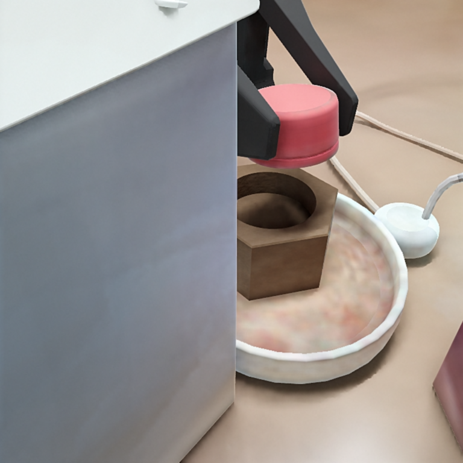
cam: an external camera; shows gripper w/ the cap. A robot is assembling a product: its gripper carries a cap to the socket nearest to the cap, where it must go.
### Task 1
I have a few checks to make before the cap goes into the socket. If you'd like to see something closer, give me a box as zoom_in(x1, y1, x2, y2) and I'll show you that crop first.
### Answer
zoom_in(180, 90, 390, 300)
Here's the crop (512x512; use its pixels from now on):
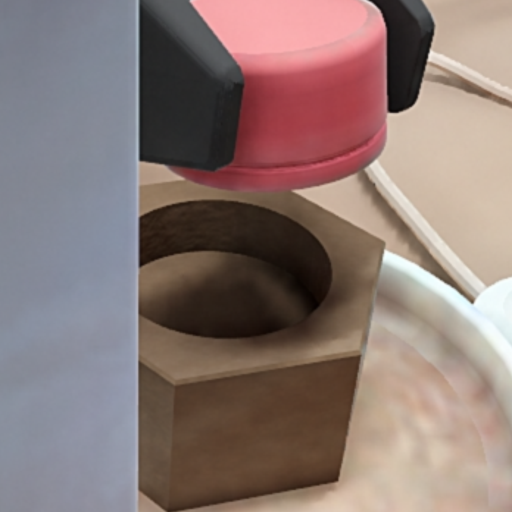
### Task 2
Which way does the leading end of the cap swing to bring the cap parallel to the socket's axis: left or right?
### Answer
Left
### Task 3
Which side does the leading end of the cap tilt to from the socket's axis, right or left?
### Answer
Right
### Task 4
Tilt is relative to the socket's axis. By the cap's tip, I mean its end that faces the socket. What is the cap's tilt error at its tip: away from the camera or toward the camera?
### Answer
The tip is off by 8° toward the camera.
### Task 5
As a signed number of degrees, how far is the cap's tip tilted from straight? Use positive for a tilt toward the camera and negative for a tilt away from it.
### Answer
+8°
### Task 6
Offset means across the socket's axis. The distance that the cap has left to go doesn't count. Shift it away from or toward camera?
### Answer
Away
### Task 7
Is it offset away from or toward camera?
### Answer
Toward
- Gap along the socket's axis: 25 mm
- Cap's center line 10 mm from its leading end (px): (268, 74)
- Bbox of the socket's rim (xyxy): [106, 199, 332, 338]
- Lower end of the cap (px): (269, 141)
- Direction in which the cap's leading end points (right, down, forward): [0.08, 0.83, 0.55]
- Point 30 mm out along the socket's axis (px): (232, 96)
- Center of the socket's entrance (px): (219, 264)
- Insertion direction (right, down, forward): [-0.01, 0.75, 0.66]
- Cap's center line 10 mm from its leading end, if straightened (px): (276, 78)
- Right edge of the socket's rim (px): (332, 274)
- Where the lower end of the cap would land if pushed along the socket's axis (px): (255, 281)
